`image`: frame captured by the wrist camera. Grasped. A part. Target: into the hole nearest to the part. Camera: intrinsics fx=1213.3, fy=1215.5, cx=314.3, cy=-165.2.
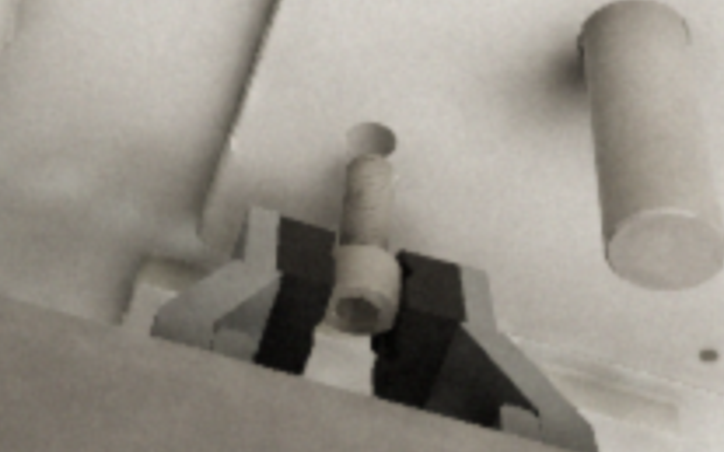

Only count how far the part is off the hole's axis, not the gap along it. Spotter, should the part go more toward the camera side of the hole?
Yes
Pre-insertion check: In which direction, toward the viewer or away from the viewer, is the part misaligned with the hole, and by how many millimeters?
Away from the viewer, 3.9 mm
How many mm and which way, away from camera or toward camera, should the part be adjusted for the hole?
3.9 mm toward the camera.
